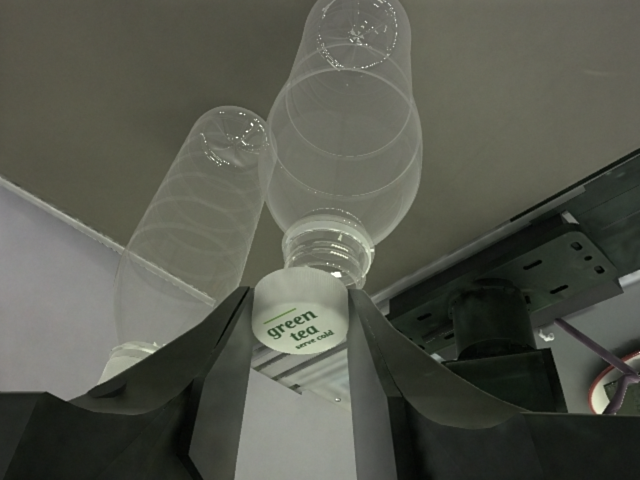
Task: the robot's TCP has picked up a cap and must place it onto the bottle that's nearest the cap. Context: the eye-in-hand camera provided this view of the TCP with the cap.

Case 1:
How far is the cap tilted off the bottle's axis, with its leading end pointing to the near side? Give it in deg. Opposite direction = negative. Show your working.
Leading end at (301, 297)
10 mm back along its center line: (300, 323)
If it were straight, that would be at (296, 323)
The difference has a component of 0.0 px to the far side
At about 1.87 px/mm, that's 0.0 / 1.87 = 0.0 mm
Its rear end leans asin(0.0 / 10) = 0° that way
So: 0

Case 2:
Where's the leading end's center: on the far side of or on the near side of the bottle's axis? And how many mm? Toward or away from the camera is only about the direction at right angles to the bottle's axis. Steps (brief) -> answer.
Leading end at (301, 297), bottle at (322, 288)
Gap along the axis ≈ 3.1 mm
Pushed straight on, it lands at (302, 290)
Its miss has a component of 5.2 px to the far side
Scale that way ≈ 1.94 px/mm
Offset = 5.2 / 1.94 = 2.7 mm
So: 2.7 mm to the far side

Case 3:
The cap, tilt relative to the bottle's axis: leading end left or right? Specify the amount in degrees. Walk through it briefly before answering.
Leading end at (301, 297)
10 mm back along its center line: (300, 323)
If it were straight, that would be at (296, 323)
The difference has a component of 3.7 px right
At about 3.26 px/mm, that's 3.7 / 3.26 = 1.1 mm
Its rear end leans asin(1.1 / 10) = 6° that way, so its leading end points left
So: 6° left

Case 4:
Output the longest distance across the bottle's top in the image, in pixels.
76

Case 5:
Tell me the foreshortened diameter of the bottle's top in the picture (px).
48

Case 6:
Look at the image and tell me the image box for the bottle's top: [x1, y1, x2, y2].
[285, 262, 361, 311]

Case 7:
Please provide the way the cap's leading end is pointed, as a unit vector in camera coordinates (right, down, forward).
[0.00, -0.72, 0.70]

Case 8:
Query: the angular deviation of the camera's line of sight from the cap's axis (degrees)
53

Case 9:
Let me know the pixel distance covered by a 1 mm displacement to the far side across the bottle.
2.0

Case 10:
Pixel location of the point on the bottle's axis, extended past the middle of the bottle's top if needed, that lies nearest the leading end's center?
(321, 295)
